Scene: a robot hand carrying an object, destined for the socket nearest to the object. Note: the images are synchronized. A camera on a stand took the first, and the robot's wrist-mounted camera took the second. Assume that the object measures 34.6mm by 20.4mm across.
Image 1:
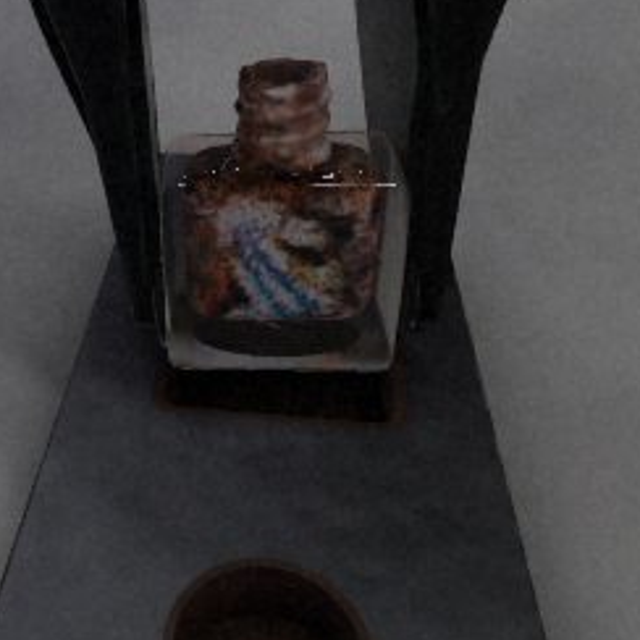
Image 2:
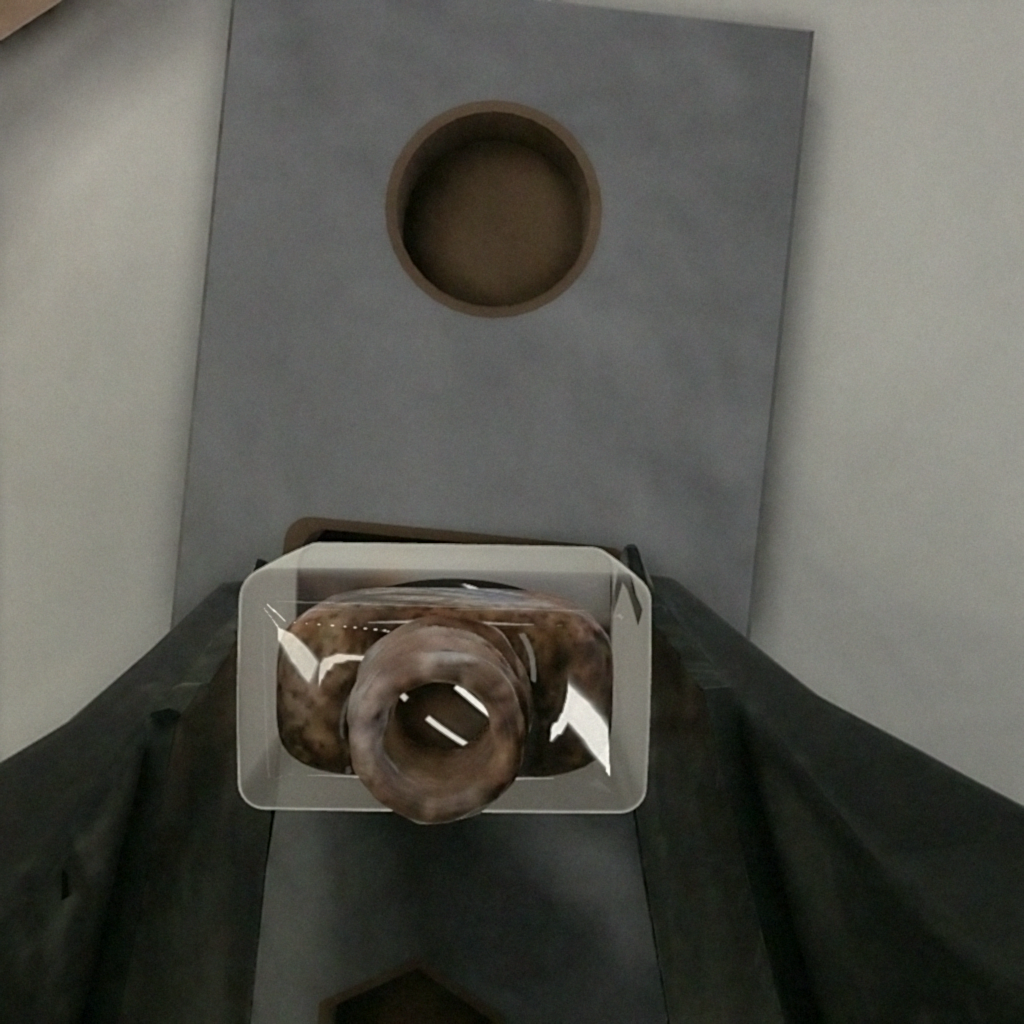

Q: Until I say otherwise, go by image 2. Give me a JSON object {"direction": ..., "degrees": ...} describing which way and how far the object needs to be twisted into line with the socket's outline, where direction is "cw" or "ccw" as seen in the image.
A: {"direction": "cw", "degrees": 5}
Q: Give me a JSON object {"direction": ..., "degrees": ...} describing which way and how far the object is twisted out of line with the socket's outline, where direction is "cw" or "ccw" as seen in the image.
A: {"direction": "ccw", "degrees": 5}
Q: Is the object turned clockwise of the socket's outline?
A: No.
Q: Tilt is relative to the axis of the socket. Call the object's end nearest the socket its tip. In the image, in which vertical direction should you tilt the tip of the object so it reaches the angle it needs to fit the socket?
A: Down
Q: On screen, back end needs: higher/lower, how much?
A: Higher, 2°
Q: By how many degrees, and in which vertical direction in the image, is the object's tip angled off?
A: 2° up
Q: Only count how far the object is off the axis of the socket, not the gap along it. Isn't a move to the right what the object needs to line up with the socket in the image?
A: No
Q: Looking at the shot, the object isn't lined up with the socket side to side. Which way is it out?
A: Right
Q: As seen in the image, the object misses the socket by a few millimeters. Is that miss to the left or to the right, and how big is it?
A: To the right, 0.8 mm
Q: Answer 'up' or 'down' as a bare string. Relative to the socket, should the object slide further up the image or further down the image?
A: down
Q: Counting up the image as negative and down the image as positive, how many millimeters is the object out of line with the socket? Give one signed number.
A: -1.6 mm
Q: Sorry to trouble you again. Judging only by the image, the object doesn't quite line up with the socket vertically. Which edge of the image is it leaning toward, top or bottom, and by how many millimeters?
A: Top, 1.6 mm
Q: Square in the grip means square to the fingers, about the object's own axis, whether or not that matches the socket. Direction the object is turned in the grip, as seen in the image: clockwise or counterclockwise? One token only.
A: clockwise
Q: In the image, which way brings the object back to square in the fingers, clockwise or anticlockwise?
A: anticlockwise
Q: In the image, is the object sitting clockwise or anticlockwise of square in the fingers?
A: clockwise
